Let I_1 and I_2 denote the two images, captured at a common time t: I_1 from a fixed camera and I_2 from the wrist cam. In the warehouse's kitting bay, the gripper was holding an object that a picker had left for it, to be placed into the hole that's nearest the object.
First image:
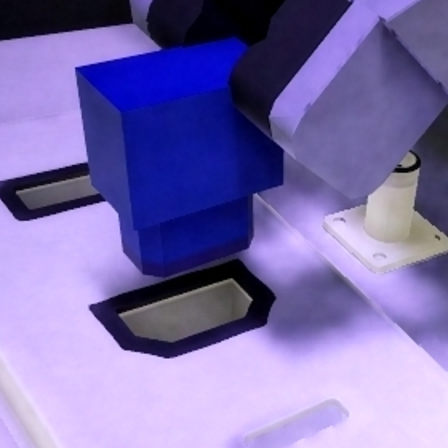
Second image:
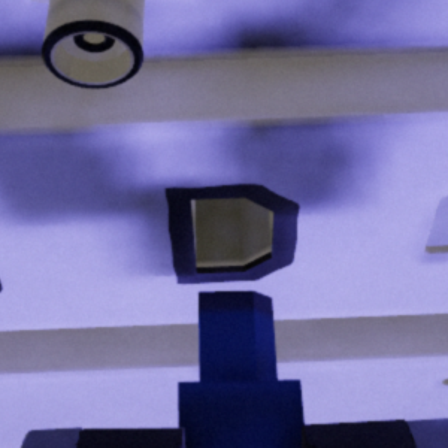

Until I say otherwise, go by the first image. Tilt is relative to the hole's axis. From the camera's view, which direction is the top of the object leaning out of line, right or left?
Left
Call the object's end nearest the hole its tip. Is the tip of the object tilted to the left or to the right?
The tip is tilted to the right.
